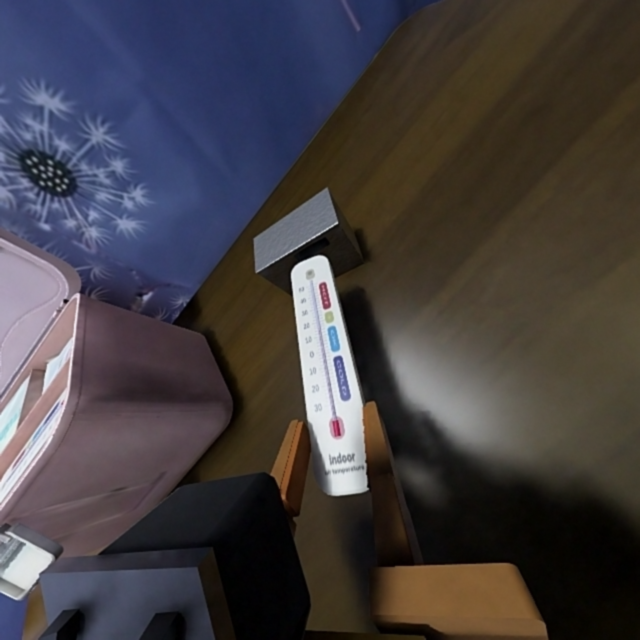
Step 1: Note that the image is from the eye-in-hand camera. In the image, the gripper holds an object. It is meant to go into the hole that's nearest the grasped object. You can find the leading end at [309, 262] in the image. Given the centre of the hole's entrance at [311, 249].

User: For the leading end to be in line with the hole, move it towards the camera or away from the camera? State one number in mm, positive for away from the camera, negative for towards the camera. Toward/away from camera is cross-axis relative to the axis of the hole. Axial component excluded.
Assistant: 7.0
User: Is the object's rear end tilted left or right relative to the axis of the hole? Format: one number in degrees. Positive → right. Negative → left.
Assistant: -1
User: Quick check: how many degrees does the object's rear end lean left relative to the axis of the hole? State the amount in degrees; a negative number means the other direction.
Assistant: 1
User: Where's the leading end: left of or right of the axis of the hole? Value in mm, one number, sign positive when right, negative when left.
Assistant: -3.7
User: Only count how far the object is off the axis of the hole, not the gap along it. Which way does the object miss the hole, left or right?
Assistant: left
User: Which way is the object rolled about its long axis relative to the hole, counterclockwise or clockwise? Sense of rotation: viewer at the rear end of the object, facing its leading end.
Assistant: Clockwise
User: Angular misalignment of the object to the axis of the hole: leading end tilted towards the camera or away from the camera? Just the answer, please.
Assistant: Away
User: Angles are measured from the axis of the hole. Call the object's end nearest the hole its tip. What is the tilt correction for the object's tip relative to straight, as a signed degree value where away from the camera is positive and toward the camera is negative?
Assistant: -4°
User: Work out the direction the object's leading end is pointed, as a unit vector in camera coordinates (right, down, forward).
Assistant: [-0.15, -0.85, 0.51]
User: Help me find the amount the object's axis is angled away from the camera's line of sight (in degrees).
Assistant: 45°
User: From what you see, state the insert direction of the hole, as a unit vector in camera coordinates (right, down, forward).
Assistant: [-0.18, -0.88, 0.45]
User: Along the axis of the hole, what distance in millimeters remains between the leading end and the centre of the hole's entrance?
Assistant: 19.4 mm
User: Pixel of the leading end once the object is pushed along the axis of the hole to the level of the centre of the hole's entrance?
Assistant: [305, 244]
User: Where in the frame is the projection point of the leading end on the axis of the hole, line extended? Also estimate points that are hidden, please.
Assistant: [315, 267]
